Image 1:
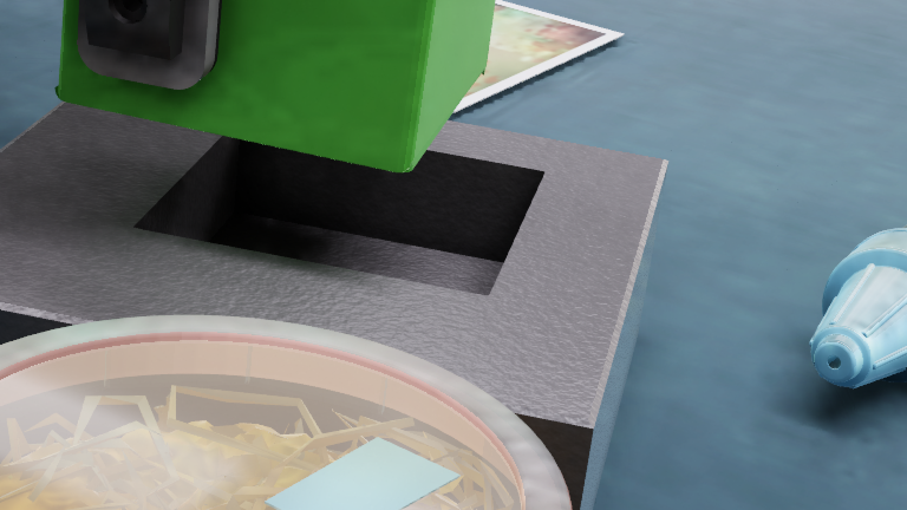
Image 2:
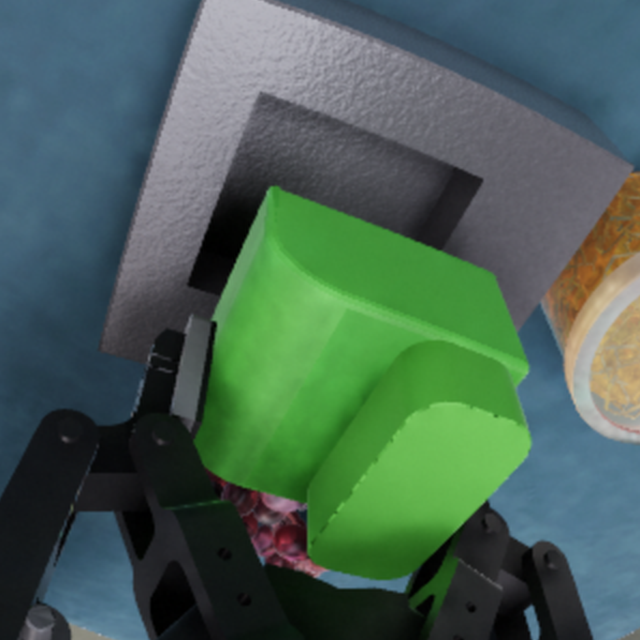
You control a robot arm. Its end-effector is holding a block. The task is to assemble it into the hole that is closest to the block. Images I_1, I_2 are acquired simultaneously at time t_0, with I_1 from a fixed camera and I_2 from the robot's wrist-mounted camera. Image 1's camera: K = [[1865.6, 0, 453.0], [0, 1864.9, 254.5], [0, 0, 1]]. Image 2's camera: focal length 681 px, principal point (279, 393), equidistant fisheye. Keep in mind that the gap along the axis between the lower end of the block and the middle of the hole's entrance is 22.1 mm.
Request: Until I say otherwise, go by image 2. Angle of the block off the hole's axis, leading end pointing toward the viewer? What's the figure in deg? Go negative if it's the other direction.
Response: -1
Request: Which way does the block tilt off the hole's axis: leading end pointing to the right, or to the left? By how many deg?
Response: 0°
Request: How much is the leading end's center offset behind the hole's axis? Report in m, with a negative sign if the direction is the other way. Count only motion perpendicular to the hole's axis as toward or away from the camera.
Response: 0.015
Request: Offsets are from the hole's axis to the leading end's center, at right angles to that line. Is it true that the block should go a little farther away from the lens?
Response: No
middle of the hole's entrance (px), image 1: (353, 197)
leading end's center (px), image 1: (284, 86)
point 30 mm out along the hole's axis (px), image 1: (369, 47)
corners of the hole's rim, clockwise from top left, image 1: (241, 116), (545, 171), (488, 296), (132, 227)
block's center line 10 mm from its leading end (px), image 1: (290, 34)
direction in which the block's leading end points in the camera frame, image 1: [-0.14, 0.91, 0.39]
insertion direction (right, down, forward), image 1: [-0.12, 0.91, 0.40]
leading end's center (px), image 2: (337, 323)
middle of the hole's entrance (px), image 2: (329, 232)
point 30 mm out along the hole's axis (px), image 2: (334, 294)
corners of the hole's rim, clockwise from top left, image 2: (259, 91), (484, 179), (382, 346), (186, 286)
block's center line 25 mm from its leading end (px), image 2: (341, 385)
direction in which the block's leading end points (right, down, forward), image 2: [0.03, -0.68, 0.73]
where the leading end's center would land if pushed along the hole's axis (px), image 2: (333, 276)
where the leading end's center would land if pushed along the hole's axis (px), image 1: (275, 197)
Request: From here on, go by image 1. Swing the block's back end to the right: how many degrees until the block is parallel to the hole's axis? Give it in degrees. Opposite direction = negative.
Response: -1
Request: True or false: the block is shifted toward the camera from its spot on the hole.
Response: True
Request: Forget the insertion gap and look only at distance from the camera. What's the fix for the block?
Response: Move it away from the camera.
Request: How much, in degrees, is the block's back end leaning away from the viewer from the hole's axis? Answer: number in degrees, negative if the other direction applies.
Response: 1
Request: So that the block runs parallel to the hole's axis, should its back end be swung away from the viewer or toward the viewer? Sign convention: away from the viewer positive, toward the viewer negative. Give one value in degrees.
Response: -1
